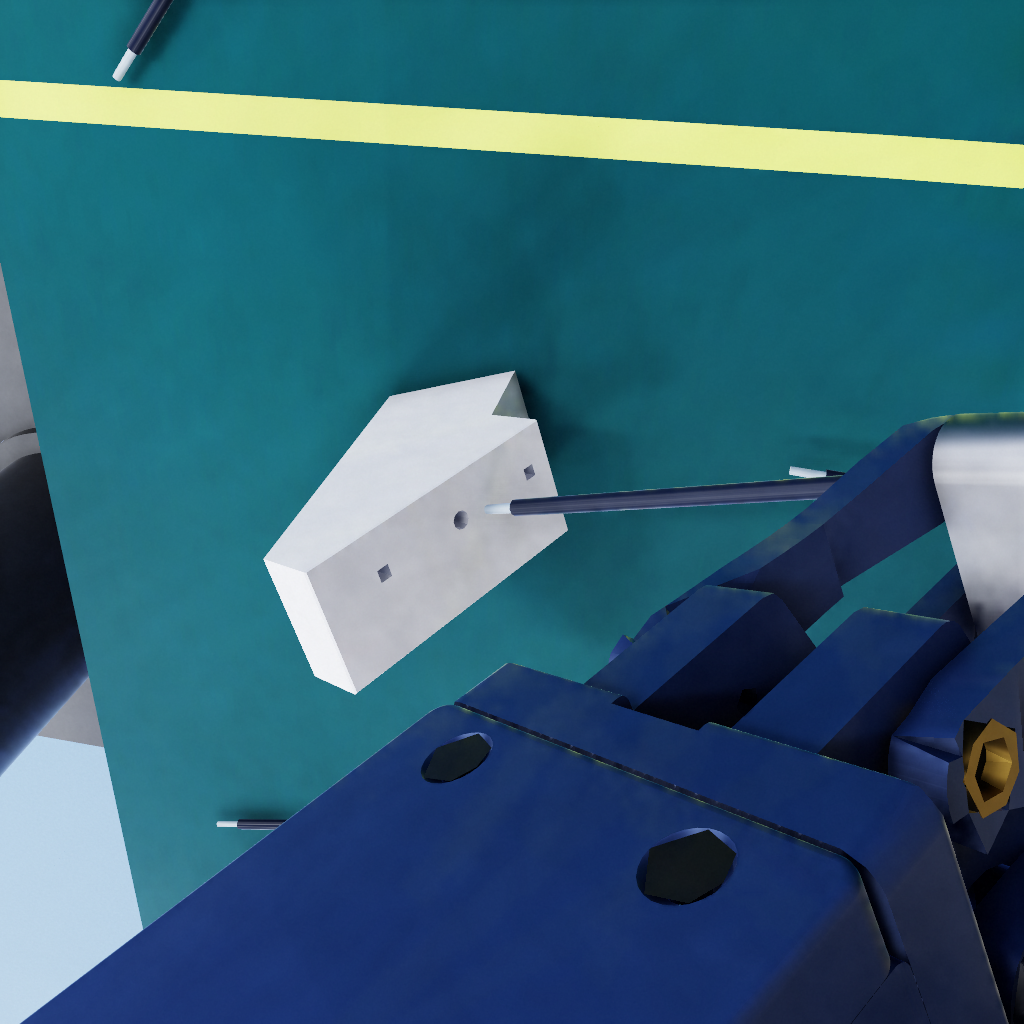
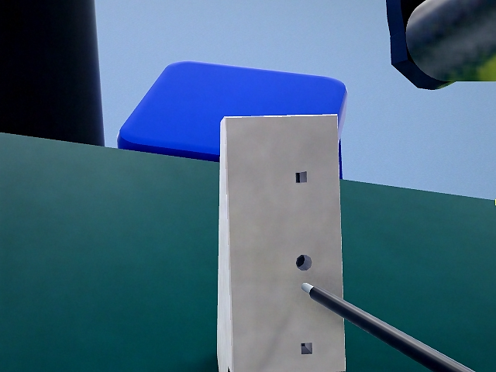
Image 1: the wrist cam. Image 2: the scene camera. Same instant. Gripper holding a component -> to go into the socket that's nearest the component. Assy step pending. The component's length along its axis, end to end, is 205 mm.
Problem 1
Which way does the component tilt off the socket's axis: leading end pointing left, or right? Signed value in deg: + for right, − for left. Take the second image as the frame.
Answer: -9
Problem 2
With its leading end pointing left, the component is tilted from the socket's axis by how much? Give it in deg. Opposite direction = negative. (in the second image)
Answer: 9
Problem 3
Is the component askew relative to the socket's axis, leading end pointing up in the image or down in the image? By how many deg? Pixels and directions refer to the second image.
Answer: up, 5°
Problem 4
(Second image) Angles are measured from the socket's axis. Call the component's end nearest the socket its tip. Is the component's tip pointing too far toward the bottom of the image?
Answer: No
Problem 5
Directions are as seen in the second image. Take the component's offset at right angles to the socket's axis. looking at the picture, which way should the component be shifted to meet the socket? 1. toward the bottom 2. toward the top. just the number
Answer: 2
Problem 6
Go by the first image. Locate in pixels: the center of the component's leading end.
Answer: x=487, y=509
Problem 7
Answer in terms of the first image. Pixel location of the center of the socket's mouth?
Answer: x=461, y=520
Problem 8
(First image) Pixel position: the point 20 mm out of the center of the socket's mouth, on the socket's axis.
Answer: x=517, y=532
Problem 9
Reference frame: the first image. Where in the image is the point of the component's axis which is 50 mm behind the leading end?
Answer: x=645, y=499
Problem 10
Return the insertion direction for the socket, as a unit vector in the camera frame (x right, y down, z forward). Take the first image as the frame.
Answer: [-0.69, -0.14, 0.71]
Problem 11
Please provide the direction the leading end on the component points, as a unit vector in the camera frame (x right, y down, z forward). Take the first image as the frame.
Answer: [-0.70, 0.04, 0.72]
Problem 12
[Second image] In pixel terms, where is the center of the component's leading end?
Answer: x=304, y=286
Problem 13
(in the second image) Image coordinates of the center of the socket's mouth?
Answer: x=303, y=262
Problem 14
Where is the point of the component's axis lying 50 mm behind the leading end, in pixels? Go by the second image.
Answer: x=372, y=325
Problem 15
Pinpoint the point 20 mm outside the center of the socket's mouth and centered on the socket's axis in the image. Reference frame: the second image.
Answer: x=316, y=268
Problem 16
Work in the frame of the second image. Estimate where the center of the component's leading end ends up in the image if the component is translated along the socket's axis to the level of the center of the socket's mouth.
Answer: x=303, y=285
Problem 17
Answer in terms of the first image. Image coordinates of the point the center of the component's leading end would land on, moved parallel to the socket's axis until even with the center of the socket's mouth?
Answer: x=480, y=508
